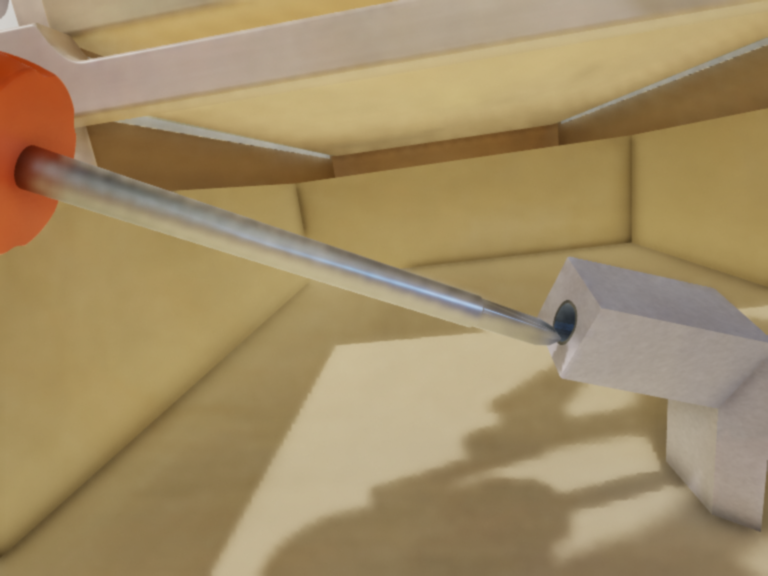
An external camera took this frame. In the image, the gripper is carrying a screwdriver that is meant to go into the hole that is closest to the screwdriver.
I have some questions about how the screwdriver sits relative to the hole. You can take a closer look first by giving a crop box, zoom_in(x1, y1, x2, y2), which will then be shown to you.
zoom_in(430, 220, 630, 420)
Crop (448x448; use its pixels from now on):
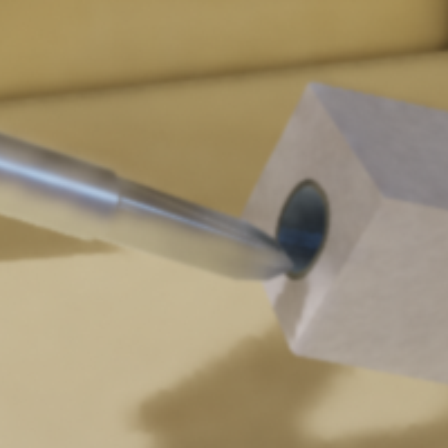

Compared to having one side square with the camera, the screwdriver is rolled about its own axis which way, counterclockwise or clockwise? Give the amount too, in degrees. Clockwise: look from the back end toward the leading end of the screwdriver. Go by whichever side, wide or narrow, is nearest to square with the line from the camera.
clockwise, 28°

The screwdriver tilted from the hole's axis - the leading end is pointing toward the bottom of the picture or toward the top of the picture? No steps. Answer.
down

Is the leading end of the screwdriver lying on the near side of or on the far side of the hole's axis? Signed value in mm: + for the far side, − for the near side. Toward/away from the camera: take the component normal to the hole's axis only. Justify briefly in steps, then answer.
Leading end at x=289, y=265, hole at x=301, y=229
Gap along the axis ≈ 1.3 mm
Pushed straight in, it lands at x=302, y=268
Its miss has a component of 9.0 px to the near side
Scale that way ≈ 5.27 px/mm
Offset = 9.0 / 5.27 = 1.7 mm
Answer: -1.7

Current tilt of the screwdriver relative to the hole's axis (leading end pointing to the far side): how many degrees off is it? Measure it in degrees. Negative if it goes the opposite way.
12

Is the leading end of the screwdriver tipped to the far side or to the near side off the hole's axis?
far side

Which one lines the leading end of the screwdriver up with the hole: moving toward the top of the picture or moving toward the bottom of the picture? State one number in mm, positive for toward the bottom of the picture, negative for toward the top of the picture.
-3.7

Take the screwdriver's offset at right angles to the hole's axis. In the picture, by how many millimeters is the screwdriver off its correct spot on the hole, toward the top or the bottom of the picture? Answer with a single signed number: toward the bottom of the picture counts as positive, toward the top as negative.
+3.7 mm

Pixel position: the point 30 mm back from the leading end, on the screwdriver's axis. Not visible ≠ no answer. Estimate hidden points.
x=17, y=178

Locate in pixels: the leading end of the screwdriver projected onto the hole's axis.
x=288, y=226

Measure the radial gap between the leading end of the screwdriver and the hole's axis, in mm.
4.1 mm
